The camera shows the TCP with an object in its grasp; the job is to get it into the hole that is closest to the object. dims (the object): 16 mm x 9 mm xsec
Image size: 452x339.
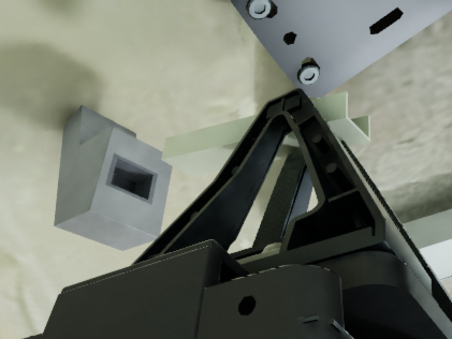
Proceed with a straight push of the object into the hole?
Not yet. Tilt the object's tail end 9° toward the top of the picture and 3° toward the viewer, pivoting on its leading end. Then guide it straight in.
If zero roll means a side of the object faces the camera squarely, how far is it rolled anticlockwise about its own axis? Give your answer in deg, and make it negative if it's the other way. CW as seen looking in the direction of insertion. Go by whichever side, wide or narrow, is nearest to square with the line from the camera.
-33
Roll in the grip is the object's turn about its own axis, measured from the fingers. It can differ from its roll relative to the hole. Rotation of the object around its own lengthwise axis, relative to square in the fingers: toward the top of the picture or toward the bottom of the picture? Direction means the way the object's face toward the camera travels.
Down
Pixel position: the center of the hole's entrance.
(132, 179)
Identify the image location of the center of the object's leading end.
(178, 157)
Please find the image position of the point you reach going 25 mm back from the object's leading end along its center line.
(228, 146)
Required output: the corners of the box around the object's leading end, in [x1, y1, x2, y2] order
[160, 137, 194, 176]
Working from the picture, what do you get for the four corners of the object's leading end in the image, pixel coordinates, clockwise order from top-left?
(166, 137), (194, 155), (189, 176), (160, 159)
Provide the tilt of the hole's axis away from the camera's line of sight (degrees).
38
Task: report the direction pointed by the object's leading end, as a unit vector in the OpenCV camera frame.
[-0.79, 0.25, 0.56]
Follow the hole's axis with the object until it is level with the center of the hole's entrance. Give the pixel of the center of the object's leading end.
(133, 178)
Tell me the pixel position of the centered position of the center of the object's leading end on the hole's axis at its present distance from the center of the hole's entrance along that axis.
(177, 158)
